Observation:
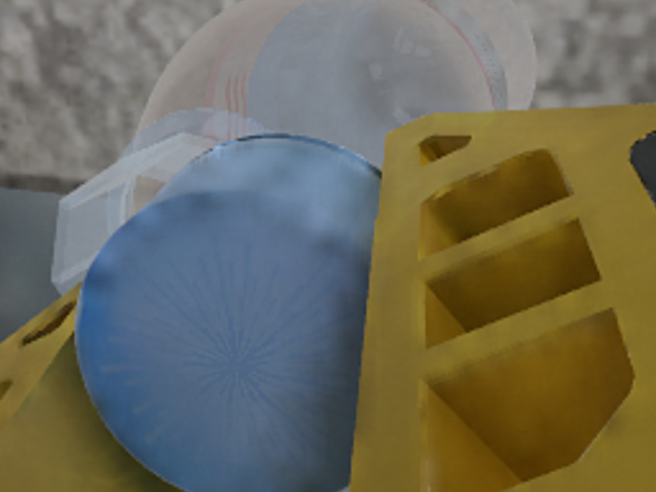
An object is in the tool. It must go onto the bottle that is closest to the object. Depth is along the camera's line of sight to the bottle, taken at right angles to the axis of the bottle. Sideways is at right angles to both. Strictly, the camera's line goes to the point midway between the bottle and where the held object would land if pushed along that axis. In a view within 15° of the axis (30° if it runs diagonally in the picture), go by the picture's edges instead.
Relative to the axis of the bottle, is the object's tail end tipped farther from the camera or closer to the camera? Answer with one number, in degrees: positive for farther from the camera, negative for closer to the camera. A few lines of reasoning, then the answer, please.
If it were straight, the object would be seen about 28° from end-on
It's seen about 28° from end-on
Its tail end leans 28 - 28 = 0°
So: 0

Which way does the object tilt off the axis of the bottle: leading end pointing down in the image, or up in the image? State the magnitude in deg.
Up, 5°

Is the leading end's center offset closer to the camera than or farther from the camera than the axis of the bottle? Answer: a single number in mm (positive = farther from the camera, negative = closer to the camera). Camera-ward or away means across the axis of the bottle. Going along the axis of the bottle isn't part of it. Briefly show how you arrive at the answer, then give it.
Leading end at (290, 278), bottle at (150, 270)
Gap along the axis ≈ 4.1 mm
Pushed straight on, it lands at (301, 265)
Its miss has a component of 118.6 px closer to the camera
Scale that way ≈ 7.76 px/mm
Offset = 118.6 / 7.76 = 15.3 mm
So: -15.3

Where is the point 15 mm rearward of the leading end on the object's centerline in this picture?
(249, 344)

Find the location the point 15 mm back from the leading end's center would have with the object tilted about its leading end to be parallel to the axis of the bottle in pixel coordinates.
(236, 334)
